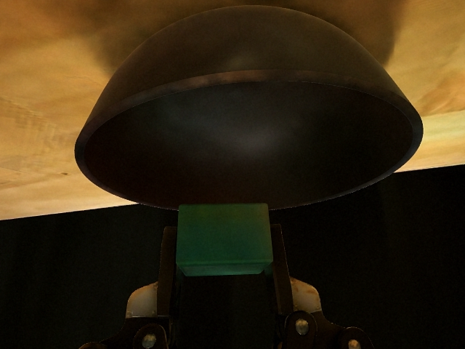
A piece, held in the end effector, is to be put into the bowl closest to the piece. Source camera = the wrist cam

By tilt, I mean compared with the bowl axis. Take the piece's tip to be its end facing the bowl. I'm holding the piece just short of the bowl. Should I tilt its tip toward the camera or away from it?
Toward the camera.
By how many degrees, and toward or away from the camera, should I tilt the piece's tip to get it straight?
7 degrees, toward the camera.
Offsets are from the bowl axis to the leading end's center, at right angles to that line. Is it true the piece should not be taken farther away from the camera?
No
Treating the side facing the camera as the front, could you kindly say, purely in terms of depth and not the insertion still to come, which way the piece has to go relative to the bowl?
Toward the back
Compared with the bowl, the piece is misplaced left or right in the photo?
Left
